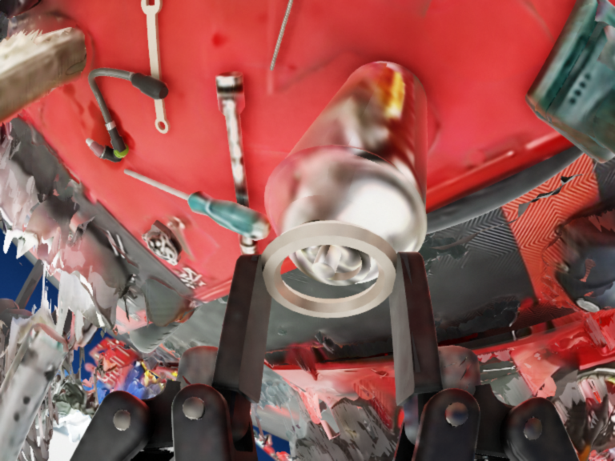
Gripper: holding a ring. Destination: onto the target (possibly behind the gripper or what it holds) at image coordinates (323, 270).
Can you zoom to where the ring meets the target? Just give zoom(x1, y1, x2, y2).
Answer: zoom(230, 190, 420, 380)
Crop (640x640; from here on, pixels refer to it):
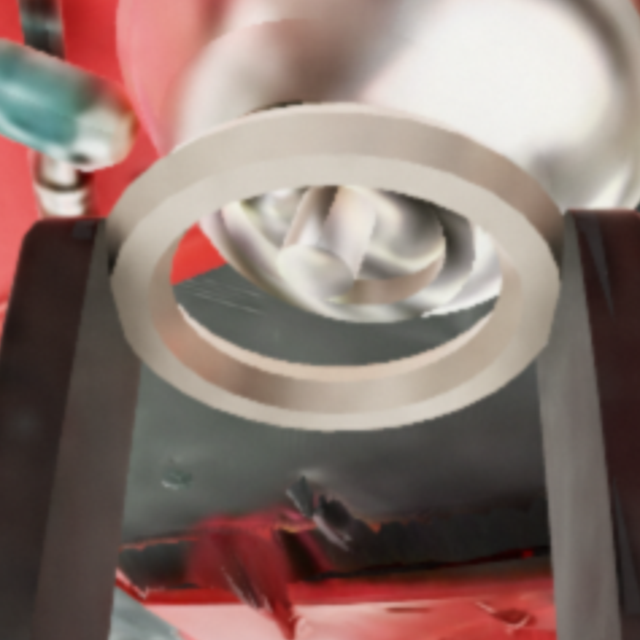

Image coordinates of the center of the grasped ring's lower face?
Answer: (336, 265)

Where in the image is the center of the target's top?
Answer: (315, 271)

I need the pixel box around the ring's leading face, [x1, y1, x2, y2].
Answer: [111, 94, 562, 389]

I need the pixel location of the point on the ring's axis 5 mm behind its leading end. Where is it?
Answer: (335, 310)

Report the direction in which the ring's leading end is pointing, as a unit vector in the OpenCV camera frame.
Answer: [0.06, -0.68, 0.73]

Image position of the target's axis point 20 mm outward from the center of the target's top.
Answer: (250, 438)

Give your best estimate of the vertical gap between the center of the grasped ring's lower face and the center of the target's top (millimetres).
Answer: 6.4

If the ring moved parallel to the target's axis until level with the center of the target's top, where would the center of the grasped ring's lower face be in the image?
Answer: (355, 214)

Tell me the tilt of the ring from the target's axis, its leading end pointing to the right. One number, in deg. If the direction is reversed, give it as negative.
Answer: -15

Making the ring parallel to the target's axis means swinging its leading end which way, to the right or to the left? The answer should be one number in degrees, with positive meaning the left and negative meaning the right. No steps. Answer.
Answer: -15

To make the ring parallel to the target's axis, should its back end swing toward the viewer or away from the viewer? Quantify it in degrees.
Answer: 4 degrees away

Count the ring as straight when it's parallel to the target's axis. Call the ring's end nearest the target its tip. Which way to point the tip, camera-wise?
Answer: Toward the camera.

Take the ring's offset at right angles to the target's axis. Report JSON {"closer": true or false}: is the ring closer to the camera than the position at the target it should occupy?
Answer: {"closer": true}

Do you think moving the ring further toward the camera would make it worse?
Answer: Yes

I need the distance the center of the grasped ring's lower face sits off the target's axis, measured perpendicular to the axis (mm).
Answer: 10.4
